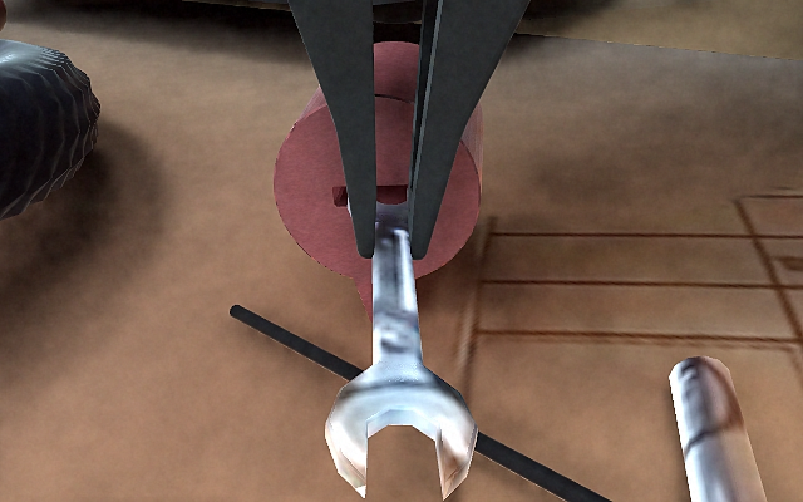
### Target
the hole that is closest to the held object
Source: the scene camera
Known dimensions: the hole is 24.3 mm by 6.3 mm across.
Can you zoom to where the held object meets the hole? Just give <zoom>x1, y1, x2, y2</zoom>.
<zoom>300, 100, 540, 340</zoom>
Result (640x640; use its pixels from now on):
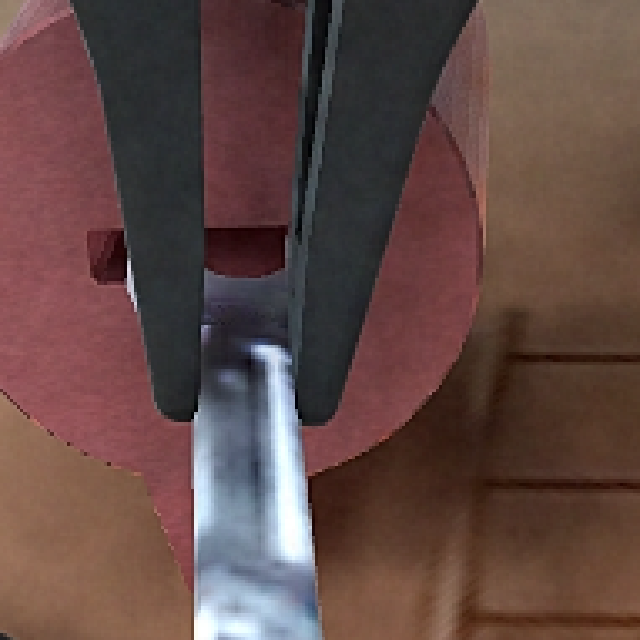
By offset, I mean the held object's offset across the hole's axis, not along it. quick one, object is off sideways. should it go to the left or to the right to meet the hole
to the left
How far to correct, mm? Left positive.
2.9 mm
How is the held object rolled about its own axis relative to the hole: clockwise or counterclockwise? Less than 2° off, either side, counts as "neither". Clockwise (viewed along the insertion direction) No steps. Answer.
Clockwise
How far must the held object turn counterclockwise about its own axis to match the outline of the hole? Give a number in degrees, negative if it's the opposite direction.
8.4
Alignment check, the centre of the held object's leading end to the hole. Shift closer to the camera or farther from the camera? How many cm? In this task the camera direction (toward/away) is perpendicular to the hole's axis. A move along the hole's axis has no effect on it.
Farther, 0.44 cm
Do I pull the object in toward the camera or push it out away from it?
Push it out away from the camera, 4.4 mm.
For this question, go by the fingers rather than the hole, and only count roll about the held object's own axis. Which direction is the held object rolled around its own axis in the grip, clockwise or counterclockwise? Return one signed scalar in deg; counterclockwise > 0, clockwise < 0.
-1.2
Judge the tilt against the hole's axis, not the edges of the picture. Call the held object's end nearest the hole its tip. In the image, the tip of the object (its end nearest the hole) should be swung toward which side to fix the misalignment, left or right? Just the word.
right
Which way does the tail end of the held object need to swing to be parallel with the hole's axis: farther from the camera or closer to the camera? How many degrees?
Farther, 5.3°
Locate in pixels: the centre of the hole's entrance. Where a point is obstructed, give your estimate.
[201, 254]
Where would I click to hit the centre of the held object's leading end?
[236, 235]
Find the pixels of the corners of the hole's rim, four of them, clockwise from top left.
[85, 230], [314, 224], [318, 279], [92, 283]
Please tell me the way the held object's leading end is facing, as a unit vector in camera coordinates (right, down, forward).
[-0.04, -0.46, 0.89]
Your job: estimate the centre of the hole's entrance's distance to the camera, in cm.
21.3 cm
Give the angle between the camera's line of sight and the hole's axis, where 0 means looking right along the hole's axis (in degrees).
27.4°
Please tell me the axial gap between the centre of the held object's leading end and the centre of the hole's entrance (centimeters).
0.21 cm
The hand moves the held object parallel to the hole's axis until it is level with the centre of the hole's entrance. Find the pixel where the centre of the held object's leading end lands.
[239, 226]
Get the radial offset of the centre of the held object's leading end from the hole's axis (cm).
0.53 cm
